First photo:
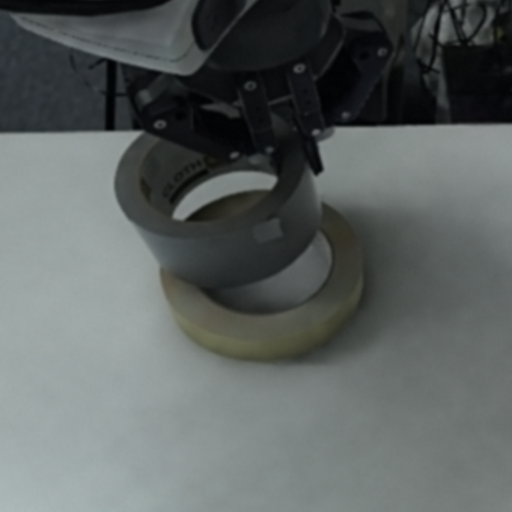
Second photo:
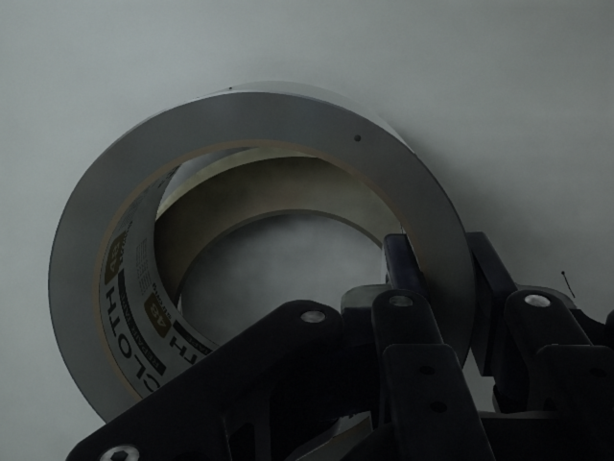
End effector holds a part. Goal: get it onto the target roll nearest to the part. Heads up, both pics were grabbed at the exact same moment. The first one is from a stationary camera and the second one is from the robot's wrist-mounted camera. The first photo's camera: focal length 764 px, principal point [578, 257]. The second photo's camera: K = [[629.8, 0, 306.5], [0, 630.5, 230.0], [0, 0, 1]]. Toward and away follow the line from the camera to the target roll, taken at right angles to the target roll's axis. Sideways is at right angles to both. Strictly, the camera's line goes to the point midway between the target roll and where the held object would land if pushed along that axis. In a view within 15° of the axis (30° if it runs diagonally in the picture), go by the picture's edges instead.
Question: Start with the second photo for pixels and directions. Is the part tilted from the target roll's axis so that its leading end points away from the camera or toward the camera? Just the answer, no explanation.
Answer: away

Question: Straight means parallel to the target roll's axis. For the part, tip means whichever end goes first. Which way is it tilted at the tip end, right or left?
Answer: right

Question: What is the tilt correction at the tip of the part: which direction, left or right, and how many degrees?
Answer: Left, 8.2°

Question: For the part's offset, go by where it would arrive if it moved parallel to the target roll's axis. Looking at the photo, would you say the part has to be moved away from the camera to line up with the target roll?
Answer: Yes
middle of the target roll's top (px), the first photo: [264, 259]
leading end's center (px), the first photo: [236, 218]
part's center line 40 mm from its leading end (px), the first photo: [216, 177]
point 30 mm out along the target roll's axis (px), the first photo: [259, 229]
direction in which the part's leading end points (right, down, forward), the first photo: [-0.08, 0.56, 0.83]
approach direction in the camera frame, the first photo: [-0.22, 0.60, 0.77]
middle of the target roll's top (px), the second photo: [293, 326]
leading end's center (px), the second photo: [276, 248]
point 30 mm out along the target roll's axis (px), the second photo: [303, 370]
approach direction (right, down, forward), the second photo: [-0.12, -0.29, 0.95]
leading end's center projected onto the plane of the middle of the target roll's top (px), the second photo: [275, 240]
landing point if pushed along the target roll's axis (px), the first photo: [238, 226]
